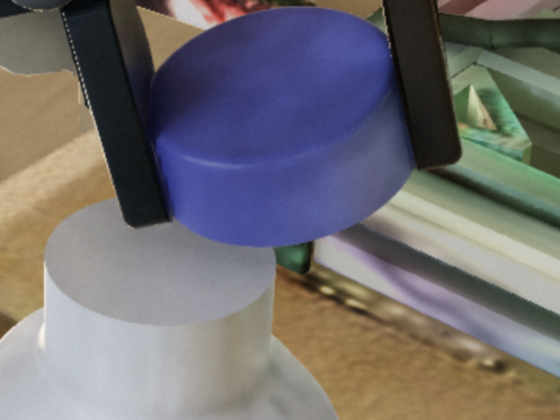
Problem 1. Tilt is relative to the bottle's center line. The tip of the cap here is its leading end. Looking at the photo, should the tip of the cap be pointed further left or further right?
It should be pointed further left.

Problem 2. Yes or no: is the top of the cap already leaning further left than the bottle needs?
yes

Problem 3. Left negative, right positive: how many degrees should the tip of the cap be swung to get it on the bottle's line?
-15°

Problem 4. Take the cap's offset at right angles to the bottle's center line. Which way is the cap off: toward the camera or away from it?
Away from the camera, 5.6 mm.

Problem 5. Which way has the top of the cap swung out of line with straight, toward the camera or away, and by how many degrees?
Toward the camera, 6°

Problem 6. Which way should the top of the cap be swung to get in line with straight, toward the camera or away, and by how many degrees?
Away from the camera, 6°

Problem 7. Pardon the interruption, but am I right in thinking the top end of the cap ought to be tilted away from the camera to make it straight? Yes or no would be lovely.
Yes

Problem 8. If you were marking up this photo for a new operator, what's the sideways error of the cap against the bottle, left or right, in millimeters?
Right, 18.6 mm

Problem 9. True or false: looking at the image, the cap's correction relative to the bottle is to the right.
False
